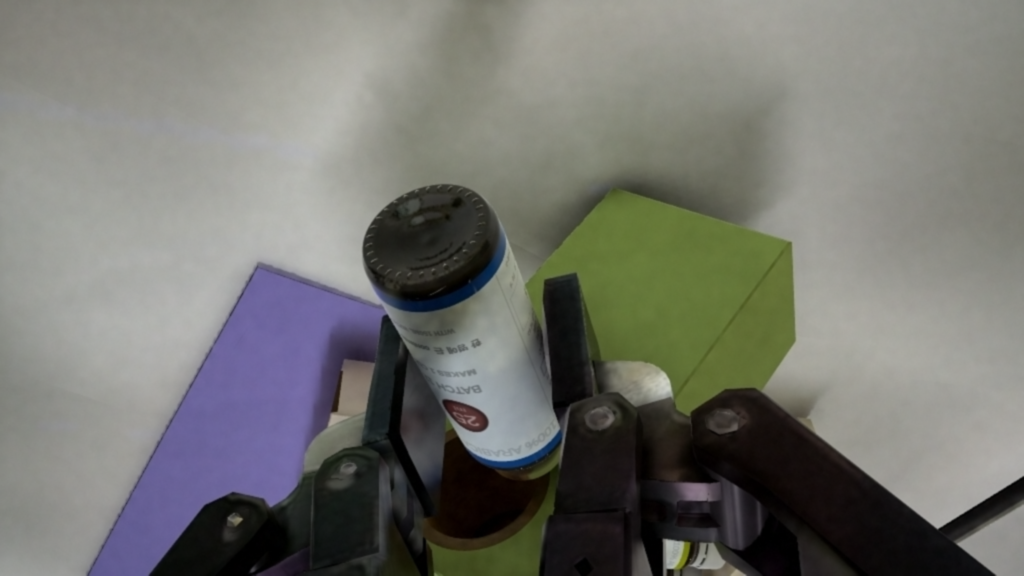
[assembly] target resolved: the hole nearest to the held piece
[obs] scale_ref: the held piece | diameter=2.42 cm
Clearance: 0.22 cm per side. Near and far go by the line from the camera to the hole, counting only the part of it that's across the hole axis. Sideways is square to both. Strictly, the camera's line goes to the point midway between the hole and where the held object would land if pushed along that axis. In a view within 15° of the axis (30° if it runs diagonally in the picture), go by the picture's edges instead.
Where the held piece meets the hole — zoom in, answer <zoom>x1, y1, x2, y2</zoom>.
<zoom>330, 76, 830, 576</zoom>
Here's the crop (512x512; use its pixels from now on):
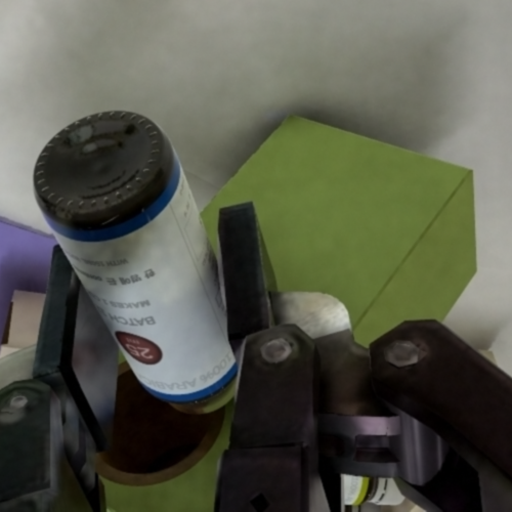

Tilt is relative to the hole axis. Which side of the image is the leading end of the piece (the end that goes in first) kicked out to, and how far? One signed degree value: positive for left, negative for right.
-2°

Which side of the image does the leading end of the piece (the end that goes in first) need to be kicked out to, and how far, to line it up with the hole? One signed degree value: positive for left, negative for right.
2°

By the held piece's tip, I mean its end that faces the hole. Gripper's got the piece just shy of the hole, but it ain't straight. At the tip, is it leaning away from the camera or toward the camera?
Away

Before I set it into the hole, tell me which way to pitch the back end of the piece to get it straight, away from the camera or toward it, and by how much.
Away from the camera by 4°

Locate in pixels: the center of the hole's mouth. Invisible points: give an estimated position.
(150, 415)

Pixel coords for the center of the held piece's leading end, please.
(201, 376)

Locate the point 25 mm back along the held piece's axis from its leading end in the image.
(170, 312)

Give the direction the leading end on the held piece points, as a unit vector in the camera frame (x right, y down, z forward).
[0.25, 0.63, 0.74]

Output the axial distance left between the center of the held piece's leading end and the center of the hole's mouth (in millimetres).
8.5

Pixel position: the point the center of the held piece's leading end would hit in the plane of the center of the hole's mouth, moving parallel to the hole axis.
(210, 397)
